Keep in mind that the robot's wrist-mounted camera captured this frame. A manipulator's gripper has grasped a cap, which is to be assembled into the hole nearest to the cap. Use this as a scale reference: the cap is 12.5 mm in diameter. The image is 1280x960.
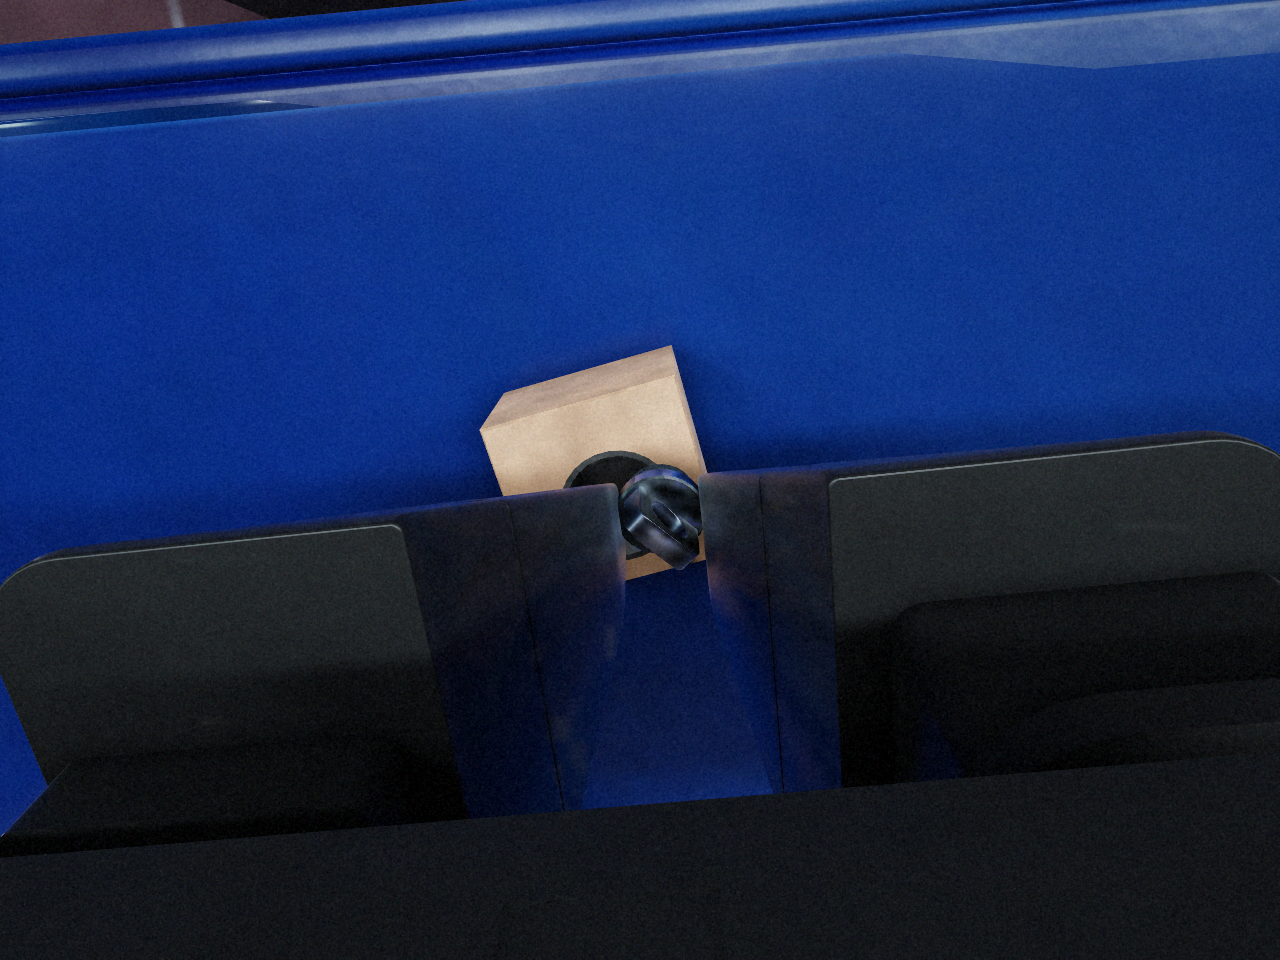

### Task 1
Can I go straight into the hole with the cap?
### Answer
No. Swing the cap's tail end 10° closer to the camera, pivoting on its leading end. Shift the cap 6.2 mm left and 6.8 mm farther from the camera. Then slide it straight in.
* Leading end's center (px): (660, 494)
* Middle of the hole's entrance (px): (618, 506)
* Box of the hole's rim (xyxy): [566, 456, 670, 554]
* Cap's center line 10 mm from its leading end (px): (661, 530)
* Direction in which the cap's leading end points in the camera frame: [0.00, -0.47, 0.88]
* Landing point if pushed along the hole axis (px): (659, 467)
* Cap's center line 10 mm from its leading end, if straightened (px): (661, 519)
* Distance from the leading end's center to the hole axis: 9.2 mm
